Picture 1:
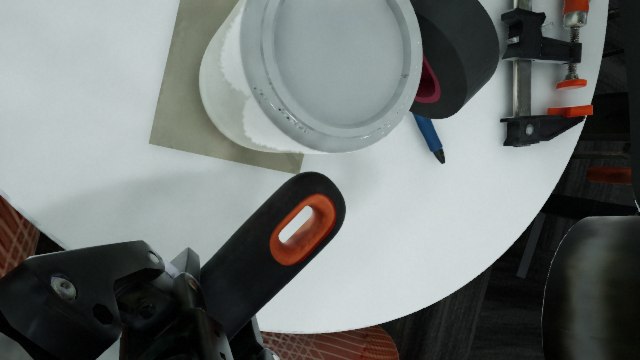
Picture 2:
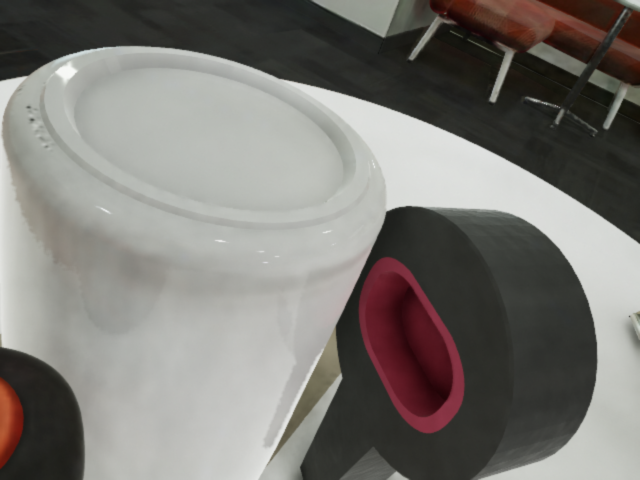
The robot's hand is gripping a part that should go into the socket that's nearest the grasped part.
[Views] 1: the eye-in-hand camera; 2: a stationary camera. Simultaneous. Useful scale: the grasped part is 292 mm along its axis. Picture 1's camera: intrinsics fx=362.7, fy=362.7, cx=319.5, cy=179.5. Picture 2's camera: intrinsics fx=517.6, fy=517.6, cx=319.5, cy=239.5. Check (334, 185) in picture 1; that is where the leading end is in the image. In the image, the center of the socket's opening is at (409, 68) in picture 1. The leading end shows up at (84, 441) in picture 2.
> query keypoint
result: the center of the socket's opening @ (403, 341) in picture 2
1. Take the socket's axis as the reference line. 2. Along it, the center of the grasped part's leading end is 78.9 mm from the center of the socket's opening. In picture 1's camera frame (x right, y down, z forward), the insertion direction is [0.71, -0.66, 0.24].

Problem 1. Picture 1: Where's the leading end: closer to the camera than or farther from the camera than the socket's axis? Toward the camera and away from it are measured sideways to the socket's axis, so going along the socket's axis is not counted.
Closer
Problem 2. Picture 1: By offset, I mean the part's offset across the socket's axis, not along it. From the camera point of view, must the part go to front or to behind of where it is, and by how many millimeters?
To behind, 1 mm
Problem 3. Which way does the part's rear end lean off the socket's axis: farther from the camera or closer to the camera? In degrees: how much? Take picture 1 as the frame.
Farther, 4°
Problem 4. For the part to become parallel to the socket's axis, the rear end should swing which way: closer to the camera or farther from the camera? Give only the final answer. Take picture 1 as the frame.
Closer
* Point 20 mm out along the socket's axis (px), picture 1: (386, 89)
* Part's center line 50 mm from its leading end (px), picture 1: (260, 253)
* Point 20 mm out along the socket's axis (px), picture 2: (338, 349)
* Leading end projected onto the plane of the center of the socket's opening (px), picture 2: (448, 380)
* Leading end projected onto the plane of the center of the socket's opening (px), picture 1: (432, 92)
